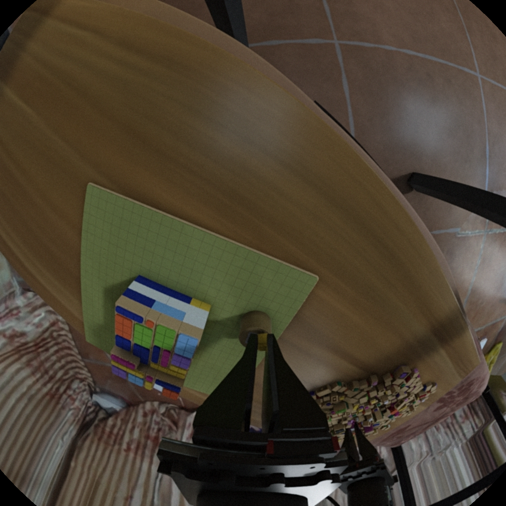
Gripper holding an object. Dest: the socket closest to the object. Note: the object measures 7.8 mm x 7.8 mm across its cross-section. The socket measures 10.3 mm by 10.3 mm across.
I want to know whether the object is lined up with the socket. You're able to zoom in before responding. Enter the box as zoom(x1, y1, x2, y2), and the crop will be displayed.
zoom(210, 300, 310, 400)
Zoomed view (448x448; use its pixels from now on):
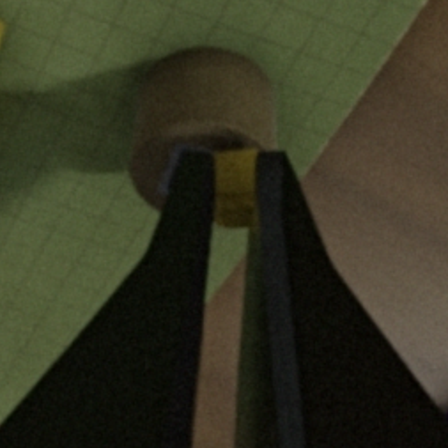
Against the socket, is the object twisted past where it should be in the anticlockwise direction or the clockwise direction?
anticlockwise
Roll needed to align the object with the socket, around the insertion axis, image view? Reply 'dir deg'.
cw 26
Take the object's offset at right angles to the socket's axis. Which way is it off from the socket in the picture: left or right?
Right
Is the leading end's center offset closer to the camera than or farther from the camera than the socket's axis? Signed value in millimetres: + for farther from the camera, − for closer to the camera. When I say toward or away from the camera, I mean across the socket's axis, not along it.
-4.6
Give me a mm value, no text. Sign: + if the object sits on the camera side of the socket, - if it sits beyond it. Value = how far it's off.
4.6
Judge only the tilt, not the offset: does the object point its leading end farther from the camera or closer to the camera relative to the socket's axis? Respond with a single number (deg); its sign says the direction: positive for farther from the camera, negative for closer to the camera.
0
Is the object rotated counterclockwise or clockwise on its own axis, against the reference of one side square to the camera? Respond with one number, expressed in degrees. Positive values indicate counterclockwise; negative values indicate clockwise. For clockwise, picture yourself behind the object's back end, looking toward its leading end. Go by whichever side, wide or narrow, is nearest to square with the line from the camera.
10
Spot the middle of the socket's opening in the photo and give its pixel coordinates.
(202, 176)
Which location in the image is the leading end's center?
(238, 167)
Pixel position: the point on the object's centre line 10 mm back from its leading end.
(237, 211)
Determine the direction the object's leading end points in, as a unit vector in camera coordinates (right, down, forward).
[0.05, -0.41, 0.91]
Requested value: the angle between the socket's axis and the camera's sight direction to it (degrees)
46
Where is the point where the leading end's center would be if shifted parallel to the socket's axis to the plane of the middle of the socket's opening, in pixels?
(238, 158)
